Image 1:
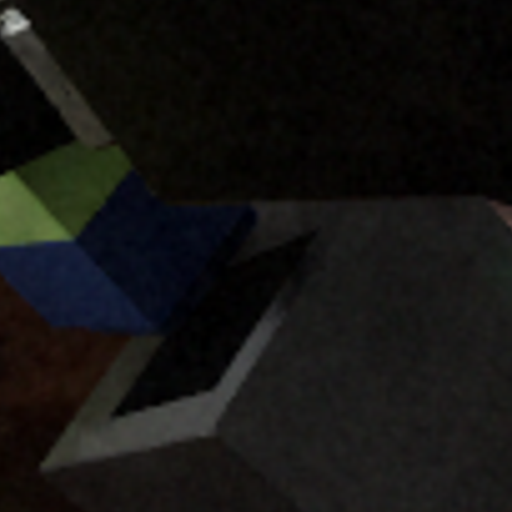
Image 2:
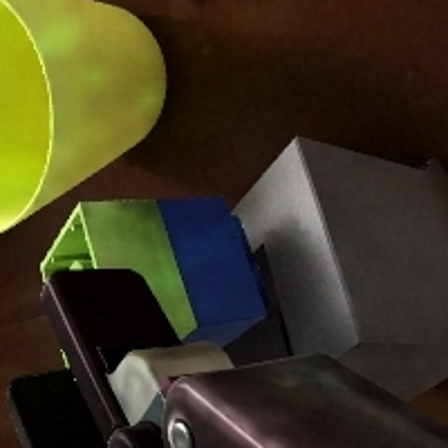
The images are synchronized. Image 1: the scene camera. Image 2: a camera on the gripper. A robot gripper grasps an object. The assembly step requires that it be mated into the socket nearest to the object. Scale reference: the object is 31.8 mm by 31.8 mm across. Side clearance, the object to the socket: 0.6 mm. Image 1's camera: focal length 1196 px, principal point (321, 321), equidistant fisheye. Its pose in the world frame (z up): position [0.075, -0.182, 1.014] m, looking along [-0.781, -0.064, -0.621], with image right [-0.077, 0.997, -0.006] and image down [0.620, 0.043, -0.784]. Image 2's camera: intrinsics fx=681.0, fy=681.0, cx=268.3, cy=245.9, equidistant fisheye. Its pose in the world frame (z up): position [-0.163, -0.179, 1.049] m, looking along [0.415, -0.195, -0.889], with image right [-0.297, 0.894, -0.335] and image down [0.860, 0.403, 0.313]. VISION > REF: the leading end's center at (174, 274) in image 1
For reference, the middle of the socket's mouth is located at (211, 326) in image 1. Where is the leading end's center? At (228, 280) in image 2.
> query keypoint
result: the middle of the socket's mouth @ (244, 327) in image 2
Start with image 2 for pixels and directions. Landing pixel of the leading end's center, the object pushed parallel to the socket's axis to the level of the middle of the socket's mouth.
(251, 282)
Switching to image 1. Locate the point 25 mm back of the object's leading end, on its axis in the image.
(76, 165)
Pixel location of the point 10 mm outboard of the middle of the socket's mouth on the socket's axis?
(165, 283)
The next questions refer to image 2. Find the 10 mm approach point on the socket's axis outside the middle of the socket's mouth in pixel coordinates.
(211, 325)
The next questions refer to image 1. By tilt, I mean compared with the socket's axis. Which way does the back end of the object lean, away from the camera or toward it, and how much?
Toward the camera, 11 degrees.
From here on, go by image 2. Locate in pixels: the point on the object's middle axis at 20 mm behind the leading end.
(161, 288)
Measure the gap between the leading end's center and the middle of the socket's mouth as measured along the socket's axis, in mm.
7.1 mm
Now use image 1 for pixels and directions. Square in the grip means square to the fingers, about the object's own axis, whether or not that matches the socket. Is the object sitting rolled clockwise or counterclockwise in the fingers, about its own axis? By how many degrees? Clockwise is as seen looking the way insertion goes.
Clockwise, 19 degrees
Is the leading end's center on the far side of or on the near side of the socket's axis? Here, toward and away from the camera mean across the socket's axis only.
Far side
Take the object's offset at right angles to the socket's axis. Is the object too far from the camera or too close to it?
Too far from the camera, by 12.1 mm.
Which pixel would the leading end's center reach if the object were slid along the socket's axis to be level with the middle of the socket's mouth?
(204, 303)
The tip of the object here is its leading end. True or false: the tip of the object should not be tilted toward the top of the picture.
False
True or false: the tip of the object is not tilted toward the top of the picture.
True
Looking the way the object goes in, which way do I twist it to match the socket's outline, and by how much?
Counterclockwise, 5°
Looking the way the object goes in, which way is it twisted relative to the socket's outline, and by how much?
Clockwise, 5°
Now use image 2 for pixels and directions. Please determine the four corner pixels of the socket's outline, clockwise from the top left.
(263, 242), (294, 357), (227, 408), (204, 303)
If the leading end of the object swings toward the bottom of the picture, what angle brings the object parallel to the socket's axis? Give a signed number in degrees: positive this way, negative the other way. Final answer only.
11
